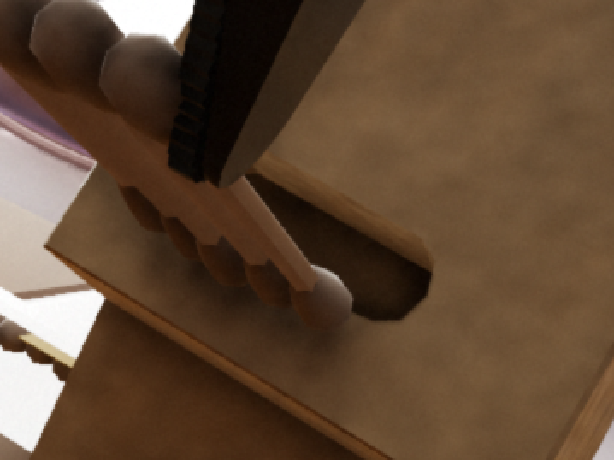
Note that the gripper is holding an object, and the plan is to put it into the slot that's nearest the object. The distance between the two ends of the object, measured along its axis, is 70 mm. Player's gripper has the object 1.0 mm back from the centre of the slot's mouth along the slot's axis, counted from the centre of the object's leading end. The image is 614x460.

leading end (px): [248, 267]
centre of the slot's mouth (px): [296, 228]
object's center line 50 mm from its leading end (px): [97, 101]
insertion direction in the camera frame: [0.23, 0.32, 0.92]
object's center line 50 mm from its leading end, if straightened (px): [110, 93]
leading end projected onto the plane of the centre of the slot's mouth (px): [250, 270]
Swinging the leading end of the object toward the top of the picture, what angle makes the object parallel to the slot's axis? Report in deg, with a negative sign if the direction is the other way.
-1
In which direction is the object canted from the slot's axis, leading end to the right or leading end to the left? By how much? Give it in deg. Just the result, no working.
right, 1 degree
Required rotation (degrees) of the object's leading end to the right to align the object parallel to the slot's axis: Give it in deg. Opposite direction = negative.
-1
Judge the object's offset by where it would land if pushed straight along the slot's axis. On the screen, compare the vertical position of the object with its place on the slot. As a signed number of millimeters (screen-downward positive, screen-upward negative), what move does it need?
-3 mm
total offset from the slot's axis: 5 mm
